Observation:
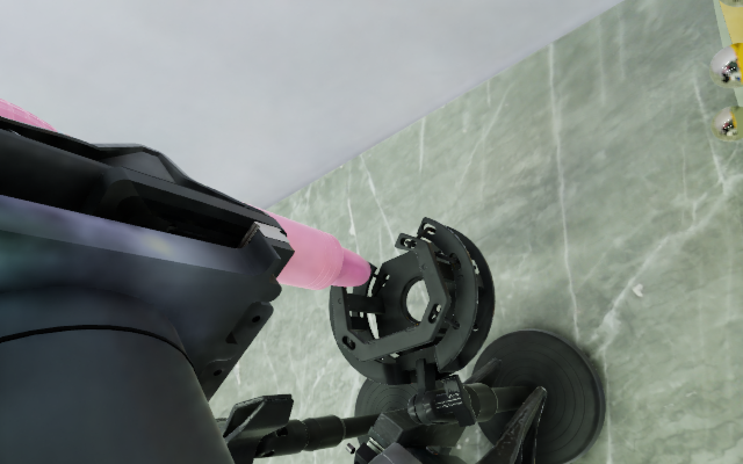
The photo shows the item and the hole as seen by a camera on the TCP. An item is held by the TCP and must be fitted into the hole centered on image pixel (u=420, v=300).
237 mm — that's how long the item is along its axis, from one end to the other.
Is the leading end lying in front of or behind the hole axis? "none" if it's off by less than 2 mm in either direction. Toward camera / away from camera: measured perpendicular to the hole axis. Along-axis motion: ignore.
behind
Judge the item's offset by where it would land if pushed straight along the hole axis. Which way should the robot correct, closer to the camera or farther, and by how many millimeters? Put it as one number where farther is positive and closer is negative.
-17.9 mm
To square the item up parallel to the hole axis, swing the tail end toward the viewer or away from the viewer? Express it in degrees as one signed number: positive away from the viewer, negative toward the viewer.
0
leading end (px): (360, 272)
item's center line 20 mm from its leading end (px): (339, 266)
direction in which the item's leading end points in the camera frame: [0.59, 0.23, 0.77]
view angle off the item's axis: 39 degrees
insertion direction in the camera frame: [0.59, 0.22, 0.78]
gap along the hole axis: 45.4 mm
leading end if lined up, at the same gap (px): (380, 292)
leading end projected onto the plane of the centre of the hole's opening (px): (401, 282)
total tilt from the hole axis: 1 degree
